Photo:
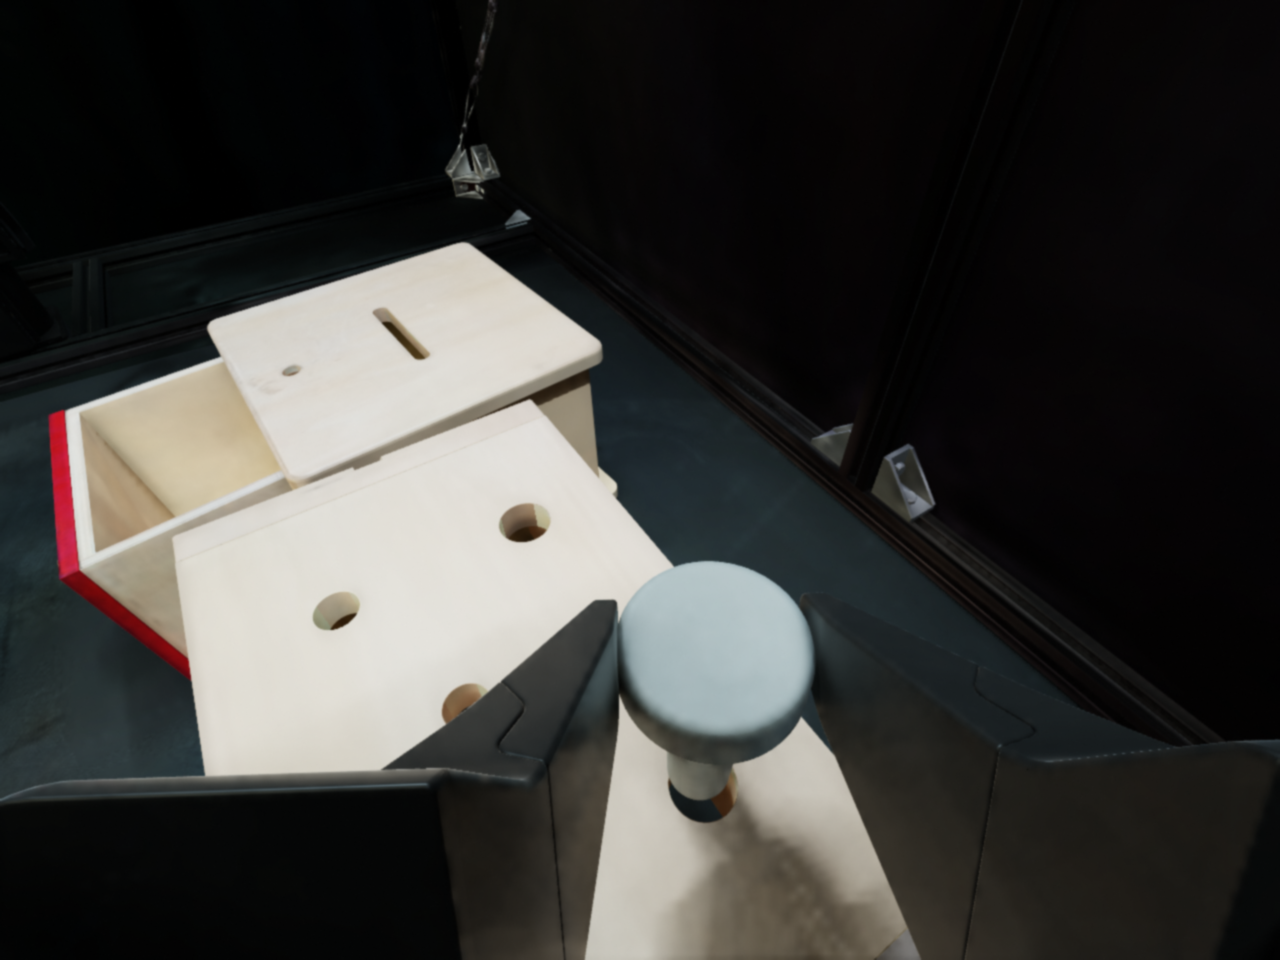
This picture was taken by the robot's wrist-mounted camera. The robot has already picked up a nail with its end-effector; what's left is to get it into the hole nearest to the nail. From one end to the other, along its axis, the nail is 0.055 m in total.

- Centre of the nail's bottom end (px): [698, 767]
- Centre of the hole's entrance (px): [703, 784]
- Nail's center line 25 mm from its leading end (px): [704, 718]
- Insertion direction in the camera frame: [0.01, 0.70, 0.72]
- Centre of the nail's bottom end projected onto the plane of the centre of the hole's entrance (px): [697, 775]
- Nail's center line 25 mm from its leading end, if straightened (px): [705, 720]
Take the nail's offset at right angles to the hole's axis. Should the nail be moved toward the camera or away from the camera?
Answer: toward the camera
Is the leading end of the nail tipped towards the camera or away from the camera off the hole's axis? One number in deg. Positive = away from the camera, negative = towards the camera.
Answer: -1
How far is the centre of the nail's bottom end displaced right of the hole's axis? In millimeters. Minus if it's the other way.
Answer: -2
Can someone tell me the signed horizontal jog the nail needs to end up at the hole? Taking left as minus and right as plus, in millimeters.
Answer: +2 mm
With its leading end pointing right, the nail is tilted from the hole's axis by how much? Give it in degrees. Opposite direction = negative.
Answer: 0
